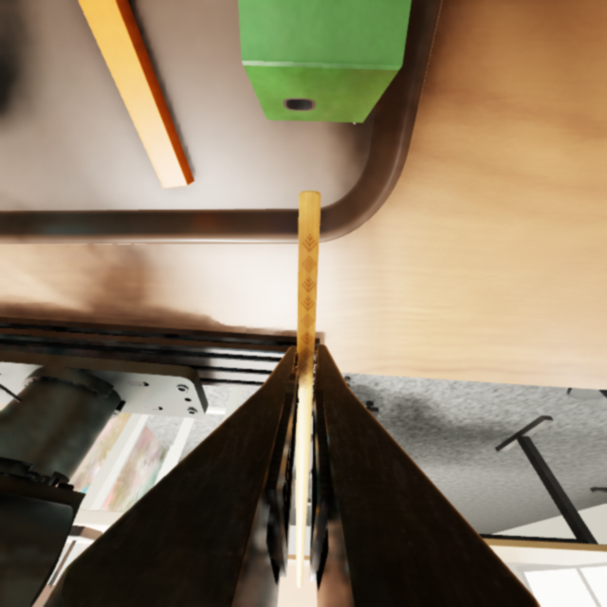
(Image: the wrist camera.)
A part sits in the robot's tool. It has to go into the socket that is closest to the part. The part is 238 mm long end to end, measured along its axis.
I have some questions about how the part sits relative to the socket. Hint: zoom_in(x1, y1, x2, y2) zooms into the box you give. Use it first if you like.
zoom_in(180, 50, 420, 290)
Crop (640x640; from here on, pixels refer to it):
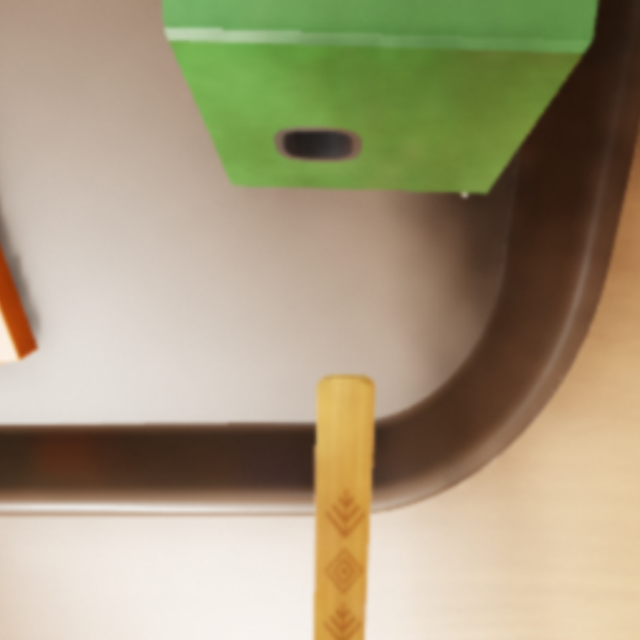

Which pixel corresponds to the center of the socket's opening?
(318, 145)

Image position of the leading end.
(346, 376)

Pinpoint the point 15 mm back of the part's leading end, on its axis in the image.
(342, 507)

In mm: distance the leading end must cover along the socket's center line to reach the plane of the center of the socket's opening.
23.1 mm

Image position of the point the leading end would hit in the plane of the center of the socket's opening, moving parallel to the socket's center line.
(354, 130)

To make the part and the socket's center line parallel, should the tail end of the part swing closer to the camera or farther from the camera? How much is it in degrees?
1° farther

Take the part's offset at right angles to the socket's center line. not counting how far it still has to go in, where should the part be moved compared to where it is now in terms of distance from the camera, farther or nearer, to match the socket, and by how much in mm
farther, 4.3 mm
